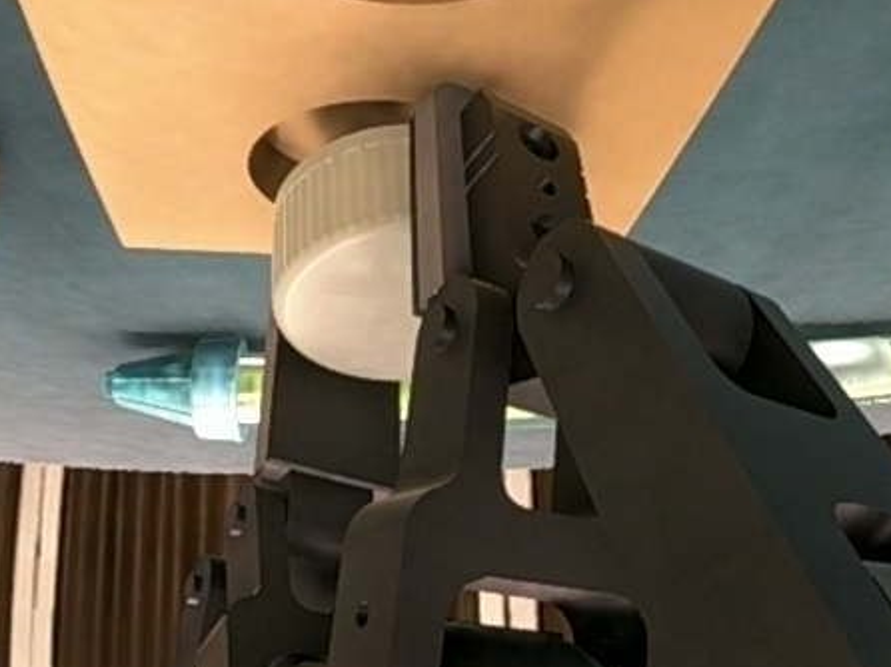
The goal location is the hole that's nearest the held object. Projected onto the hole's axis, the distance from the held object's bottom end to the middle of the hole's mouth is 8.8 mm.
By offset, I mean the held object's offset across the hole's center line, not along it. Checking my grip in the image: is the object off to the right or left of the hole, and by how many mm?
Right, 3.7 mm

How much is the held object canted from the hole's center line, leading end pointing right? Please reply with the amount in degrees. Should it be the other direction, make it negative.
-3

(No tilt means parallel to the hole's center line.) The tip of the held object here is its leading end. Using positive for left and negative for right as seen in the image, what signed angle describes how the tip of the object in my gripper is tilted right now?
3°

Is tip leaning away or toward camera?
away

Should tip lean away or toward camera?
toward

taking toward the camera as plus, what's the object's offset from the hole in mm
+1.3 mm

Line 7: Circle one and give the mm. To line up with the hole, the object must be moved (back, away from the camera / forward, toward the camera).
Back, away from the camera, 1.3 mm

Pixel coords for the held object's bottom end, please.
[402, 218]

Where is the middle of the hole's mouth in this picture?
[380, 173]

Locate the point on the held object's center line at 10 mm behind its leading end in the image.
[407, 267]

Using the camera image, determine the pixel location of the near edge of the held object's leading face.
[402, 123]

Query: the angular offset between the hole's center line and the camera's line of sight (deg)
61

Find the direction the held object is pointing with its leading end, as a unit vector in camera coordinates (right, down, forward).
[-0.11, -0.70, 0.70]

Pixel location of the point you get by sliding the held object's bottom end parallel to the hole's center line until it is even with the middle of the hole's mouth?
[402, 170]

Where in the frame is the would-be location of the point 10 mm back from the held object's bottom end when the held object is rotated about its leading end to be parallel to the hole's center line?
[403, 276]

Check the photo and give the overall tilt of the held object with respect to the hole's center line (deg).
15
